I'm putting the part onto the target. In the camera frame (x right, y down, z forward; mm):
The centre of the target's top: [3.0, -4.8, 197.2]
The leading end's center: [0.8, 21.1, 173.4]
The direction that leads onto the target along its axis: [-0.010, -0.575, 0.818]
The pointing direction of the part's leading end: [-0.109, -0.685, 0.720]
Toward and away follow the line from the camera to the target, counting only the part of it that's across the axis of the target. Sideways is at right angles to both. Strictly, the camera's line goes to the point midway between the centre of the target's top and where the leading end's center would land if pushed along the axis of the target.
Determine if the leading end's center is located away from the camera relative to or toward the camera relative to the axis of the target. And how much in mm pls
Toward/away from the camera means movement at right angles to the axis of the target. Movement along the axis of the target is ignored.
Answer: 7.4 mm away

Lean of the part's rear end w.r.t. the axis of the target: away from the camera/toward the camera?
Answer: away

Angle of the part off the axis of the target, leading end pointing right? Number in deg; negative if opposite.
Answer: -5

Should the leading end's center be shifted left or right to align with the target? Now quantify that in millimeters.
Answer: 2.7 mm right
